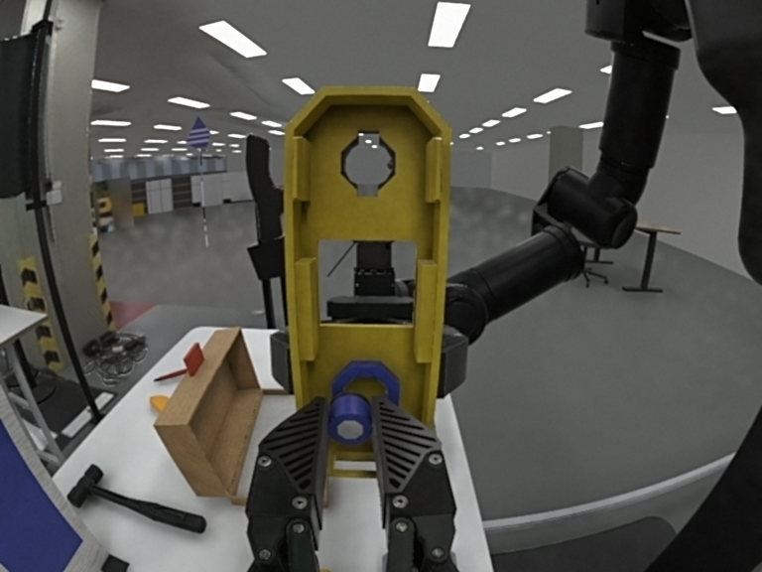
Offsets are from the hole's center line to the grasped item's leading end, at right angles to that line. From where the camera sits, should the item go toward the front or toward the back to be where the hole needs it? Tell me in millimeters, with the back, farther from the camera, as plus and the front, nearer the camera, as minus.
-4.6 mm
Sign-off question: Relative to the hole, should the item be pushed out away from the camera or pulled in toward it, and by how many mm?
In toward the camera, 4.6 mm
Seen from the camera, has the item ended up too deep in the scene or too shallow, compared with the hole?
Too deep
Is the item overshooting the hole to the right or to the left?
left
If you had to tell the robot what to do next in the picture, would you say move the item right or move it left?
I'd say move it right.
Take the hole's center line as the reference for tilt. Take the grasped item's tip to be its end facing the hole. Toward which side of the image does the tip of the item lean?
Left
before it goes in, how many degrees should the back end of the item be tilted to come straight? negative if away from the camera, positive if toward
+5°
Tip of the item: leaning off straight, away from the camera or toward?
Toward
